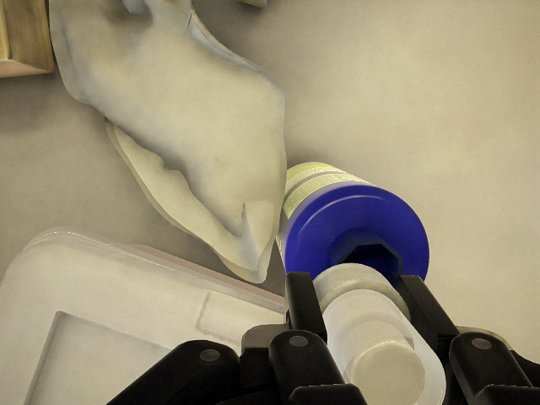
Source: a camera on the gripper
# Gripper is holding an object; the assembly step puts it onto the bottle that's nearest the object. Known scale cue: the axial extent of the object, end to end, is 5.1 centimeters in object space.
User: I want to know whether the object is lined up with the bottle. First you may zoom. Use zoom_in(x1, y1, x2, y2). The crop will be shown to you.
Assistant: zoom_in(220, 165, 460, 405)
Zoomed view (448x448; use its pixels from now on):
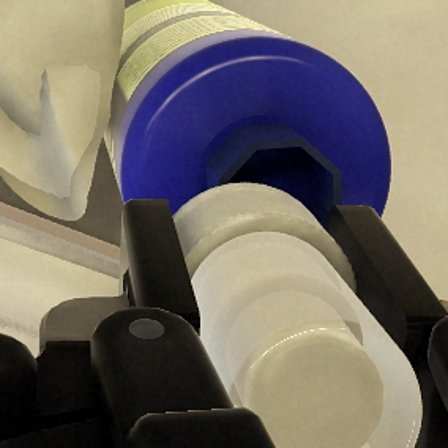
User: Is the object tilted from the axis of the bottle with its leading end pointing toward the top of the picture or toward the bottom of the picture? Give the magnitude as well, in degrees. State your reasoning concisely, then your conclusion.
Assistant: Leading end at (241, 269)
50 mm back along its center line: (324, 414)
If it were straight, that would be at (325, 411)
The difference has a component of 3.0 px toward the bottom of the picture
At about 8.71 px/mm, that's 3.0 / 8.71 = 0.3 mm
Its rear end leans asin(0.3 / 50) = 0° that way
=> 0°
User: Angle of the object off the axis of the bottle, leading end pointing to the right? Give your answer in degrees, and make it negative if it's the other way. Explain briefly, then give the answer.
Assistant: Leading end at (241, 269)
50 mm back along its center line: (324, 414)
If it were straight, that would be at (325, 411)
The difference has a component of 1.5 px to the left
At about 9.05 px/mm, that's 1.5 / 9.05 = 0.2 mm
Its rear end leans asin(0.2 / 50) = 0° that way
=> 0
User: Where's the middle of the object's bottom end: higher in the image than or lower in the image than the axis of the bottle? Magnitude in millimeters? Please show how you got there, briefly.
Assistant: Leading end at (241, 269), bottle at (281, 200)
Gap along the axis ≈ 14.7 mm
Pushed straight on, it lands at (225, 242)
Its miss has a component of 41.9 px toward the bottom of the picture
Scale that way ≈ 5.81 px/mm
Offset = 41.9 / 5.81 = 7.2 mm
=> Lower, 7.2 mm
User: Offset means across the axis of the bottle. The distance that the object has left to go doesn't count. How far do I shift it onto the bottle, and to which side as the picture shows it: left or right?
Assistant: 9.4 mm to the right
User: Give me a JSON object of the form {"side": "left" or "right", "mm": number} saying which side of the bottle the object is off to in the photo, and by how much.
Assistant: {"side": "left", "mm": 9.4}
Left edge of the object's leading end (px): (151, 271)
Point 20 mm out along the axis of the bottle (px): (311, 233)
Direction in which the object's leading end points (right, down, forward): [-0.05, -0.13, 0.99]
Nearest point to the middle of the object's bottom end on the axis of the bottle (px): (302, 223)
